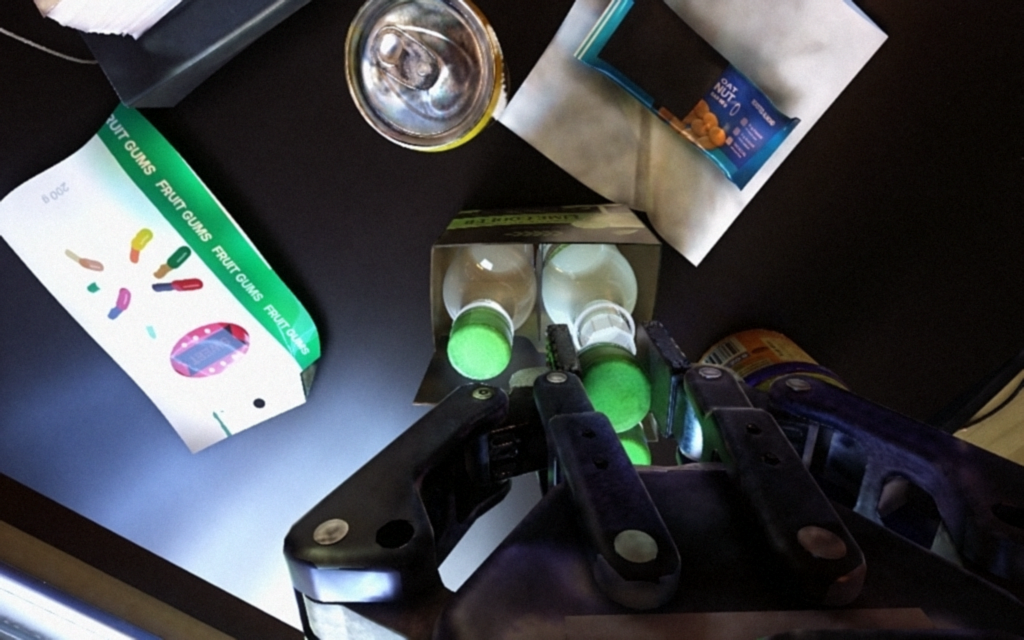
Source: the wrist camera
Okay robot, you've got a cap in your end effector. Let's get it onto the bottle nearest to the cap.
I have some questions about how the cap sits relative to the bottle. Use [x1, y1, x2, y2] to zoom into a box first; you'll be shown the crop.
[500, 270, 680, 450]
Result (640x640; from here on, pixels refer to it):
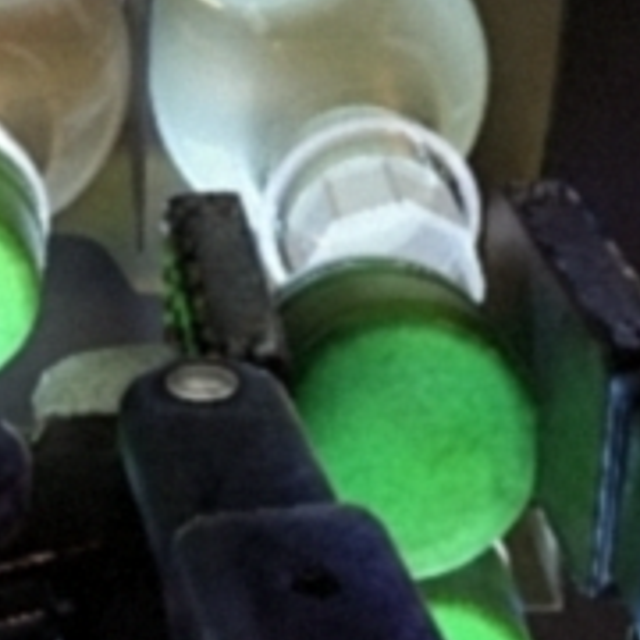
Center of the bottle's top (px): (391, 286)
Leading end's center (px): (364, 386)
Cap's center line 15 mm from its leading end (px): (394, 436)
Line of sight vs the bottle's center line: 27 degrees
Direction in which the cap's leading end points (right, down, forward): [0.00, -0.18, 0.98]
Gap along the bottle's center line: 32 mm
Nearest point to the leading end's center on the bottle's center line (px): (443, 433)
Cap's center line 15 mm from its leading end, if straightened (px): (388, 471)
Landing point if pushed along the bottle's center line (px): (323, 244)

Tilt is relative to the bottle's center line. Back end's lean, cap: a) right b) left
a

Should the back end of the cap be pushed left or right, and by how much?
Left, 5°

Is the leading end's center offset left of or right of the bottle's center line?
Left

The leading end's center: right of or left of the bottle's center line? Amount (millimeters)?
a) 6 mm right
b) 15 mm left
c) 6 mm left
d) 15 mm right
c

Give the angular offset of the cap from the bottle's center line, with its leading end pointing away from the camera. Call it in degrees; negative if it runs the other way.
11

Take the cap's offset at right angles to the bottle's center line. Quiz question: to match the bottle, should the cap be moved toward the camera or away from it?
Away from it

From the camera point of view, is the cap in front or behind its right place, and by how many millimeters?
In front, 7 mm
